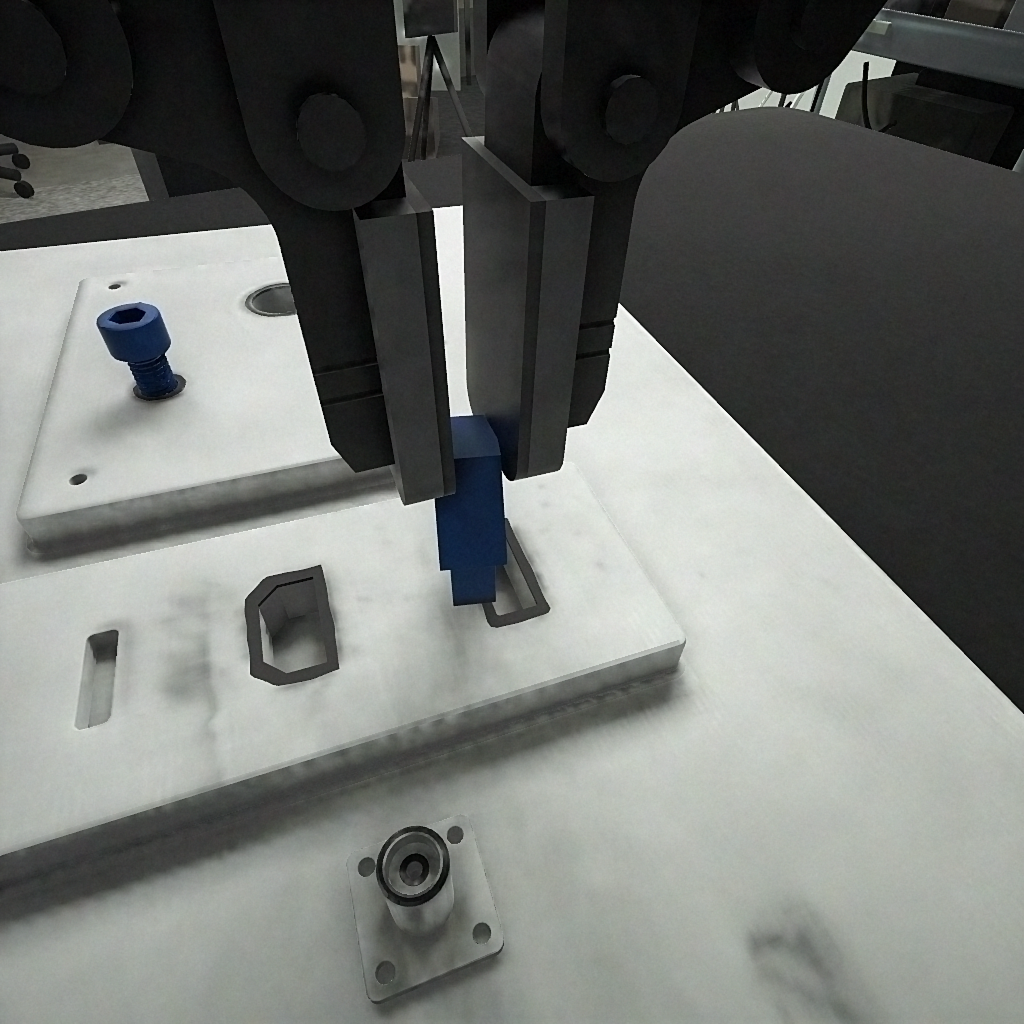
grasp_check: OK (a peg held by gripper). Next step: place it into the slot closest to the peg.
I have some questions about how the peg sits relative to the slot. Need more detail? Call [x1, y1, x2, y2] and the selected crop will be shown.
[290, 330, 650, 690]
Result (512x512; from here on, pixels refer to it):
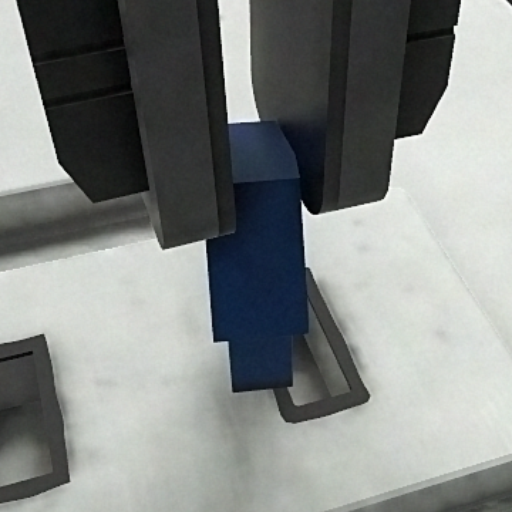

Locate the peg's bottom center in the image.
(255, 328)

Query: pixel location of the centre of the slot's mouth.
(298, 340)

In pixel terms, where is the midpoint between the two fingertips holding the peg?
(242, 111)

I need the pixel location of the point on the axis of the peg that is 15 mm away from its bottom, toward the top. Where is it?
(250, 233)

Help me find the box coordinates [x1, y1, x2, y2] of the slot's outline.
[248, 281, 354, 407]

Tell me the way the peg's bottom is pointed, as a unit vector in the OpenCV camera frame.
[-0.02, 0.72, 0.69]

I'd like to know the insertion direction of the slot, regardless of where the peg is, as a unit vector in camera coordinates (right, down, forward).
[-0.03, 0.71, 0.71]

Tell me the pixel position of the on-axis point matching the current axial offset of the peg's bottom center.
(299, 299)

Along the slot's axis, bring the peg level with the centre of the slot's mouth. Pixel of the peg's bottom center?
(256, 369)

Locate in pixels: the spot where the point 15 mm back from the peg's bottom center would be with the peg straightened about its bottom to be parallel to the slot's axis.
(252, 235)

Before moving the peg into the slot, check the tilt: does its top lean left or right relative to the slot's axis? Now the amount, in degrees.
left, 0.6 degrees

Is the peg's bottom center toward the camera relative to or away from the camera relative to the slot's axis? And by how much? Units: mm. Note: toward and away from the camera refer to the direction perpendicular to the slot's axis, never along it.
toward, 4.5 mm

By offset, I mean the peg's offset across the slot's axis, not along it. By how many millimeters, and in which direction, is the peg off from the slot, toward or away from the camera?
4.5 mm toward the camera

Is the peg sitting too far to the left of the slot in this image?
Yes

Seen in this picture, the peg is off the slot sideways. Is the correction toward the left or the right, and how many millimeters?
Toward the right, 5.3 mm

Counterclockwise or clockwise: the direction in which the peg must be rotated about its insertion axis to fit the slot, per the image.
counterclockwise

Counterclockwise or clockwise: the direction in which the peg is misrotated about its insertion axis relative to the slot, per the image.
clockwise

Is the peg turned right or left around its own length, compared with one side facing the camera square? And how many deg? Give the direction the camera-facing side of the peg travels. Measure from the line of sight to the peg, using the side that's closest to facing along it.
right, 3.2 degrees

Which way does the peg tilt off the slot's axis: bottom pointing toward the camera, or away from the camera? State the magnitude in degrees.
toward, 1.1 degrees

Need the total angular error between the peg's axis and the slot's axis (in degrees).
1.2 degrees
